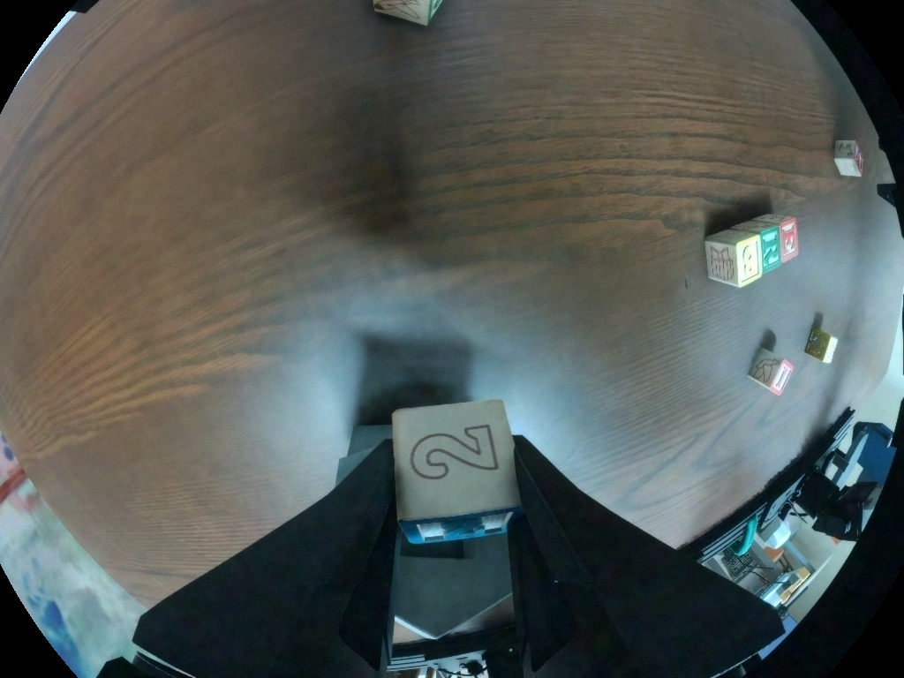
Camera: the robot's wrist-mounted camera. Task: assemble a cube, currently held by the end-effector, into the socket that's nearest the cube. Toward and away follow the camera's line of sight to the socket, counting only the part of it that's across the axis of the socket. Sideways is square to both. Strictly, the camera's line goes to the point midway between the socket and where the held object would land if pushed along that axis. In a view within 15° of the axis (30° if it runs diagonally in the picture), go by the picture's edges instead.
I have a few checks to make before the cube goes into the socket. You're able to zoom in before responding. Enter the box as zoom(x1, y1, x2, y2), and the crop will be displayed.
zoom(330, 380, 550, 600)
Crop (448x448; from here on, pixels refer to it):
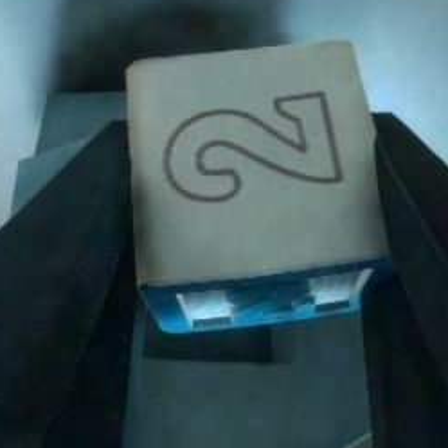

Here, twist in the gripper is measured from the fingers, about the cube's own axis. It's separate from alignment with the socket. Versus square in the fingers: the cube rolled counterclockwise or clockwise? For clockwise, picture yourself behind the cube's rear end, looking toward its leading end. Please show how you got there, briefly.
Across its leading end, its midline runs from (157, 241) to (348, 218)
Square in the fingers, that would run from (157, 231) to (350, 228)
So it's rolled about 6° counterclockwise
=> Counterclockwise

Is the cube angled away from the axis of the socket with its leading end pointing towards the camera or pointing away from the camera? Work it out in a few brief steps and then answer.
Leading end at (254, 231)
20 mm back along its center line: (255, 184)
If it were straight, that would be at (289, 174)
The difference has a component of 22.9 px towards the camera
At about 6.57 px/mm, that's 22.9 / 6.57 = 3.5 mm
Its rear end leans asin(3.5 / 20) = 10° that way, so its leading end points away from the camera
=> Away

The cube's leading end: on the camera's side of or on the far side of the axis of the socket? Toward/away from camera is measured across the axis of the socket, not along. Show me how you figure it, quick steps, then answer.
Leading end at (254, 231), socket at (215, 288)
Gap along the axis ≈ 36.4 mm
Pushed straight in, it lands at (211, 299)
Its miss has a component of 11.6 px towards the camera
Scale that way ≈ 4.6 px/mm
Offset = 11.6 / 4.6 = 2.5 mm
=> Camera's side

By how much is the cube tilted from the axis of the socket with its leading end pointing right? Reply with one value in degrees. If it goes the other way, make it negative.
9

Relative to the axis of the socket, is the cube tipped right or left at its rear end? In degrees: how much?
9° left

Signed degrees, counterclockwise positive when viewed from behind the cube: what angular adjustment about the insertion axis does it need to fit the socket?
-6

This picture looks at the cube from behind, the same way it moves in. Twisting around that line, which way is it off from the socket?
Counterclockwise.
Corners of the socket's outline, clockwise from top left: (140, 212), (288, 223), (296, 363), (132, 356)
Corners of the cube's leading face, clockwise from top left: (151, 155), (331, 135), (367, 309), (165, 334)
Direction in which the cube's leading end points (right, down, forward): [0.00, 0.69, 0.72]
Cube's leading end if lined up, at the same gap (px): (258, 218)
